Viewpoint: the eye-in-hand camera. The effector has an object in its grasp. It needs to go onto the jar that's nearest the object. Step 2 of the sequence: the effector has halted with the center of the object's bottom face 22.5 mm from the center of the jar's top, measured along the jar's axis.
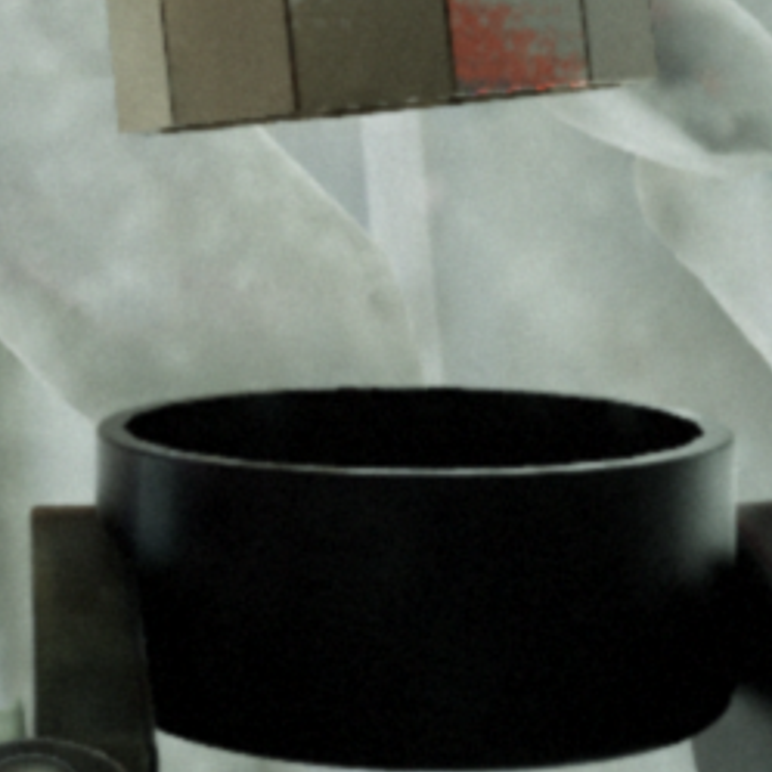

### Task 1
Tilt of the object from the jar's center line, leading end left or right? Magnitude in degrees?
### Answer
5° right
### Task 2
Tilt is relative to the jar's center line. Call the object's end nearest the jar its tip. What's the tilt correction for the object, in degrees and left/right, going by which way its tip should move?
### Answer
5° left
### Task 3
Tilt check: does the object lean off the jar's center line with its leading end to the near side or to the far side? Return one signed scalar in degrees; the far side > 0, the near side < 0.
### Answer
-1
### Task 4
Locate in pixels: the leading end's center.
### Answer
(407, 423)
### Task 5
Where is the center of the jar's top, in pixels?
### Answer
(386, 110)
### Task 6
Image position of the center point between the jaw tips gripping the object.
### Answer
(391, 621)
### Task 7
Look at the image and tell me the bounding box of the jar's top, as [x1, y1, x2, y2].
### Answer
[124, 83, 656, 135]
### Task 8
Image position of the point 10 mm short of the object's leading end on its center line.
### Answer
(409, 563)
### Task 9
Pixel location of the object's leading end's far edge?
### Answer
(404, 384)
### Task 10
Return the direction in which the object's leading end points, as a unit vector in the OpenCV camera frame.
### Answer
[-0.02, -1.00, 0.01]
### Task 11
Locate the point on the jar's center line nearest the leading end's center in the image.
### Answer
(416, 418)
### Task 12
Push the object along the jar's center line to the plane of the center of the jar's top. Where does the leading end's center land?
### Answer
(375, 110)
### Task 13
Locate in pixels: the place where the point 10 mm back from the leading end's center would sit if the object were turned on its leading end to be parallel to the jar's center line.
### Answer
(421, 564)
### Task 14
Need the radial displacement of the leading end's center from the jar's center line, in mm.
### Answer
3.0
